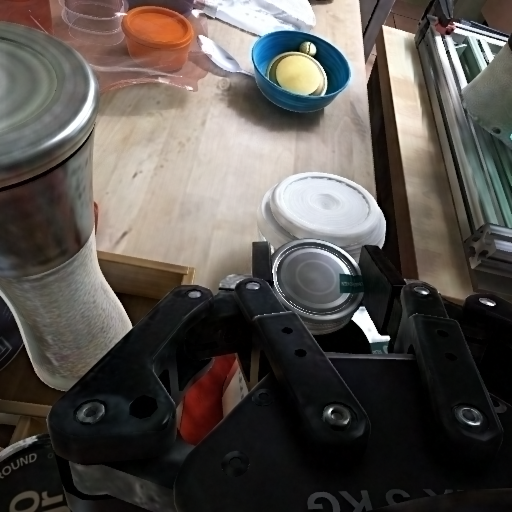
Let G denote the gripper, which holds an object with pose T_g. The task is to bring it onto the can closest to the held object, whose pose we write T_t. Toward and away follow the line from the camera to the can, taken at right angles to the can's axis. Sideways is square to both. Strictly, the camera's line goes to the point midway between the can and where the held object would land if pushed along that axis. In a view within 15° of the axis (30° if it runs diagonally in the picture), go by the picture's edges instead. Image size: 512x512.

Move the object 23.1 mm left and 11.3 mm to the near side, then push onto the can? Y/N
No. That move goes the wrong way. Tilt the object's rear end 7° right, pivoting on its leading end. Shift the object 23.1 mm right and 11.3 mm to the near side. Then slide it straight on.

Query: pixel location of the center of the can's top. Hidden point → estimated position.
(331, 349)

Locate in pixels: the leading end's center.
(309, 292)

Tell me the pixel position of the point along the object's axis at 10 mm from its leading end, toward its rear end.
(314, 280)

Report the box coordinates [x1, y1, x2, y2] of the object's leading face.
[262, 254, 356, 336]

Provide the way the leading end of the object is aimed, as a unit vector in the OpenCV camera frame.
[-0.10, 0.60, 0.80]

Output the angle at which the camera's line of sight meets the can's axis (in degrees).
30°

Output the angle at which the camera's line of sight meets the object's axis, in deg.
34°

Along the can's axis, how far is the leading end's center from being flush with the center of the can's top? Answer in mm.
6.1 mm

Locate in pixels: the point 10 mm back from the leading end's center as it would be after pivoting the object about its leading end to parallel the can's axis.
(317, 281)

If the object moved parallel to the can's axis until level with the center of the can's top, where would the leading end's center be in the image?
(305, 298)
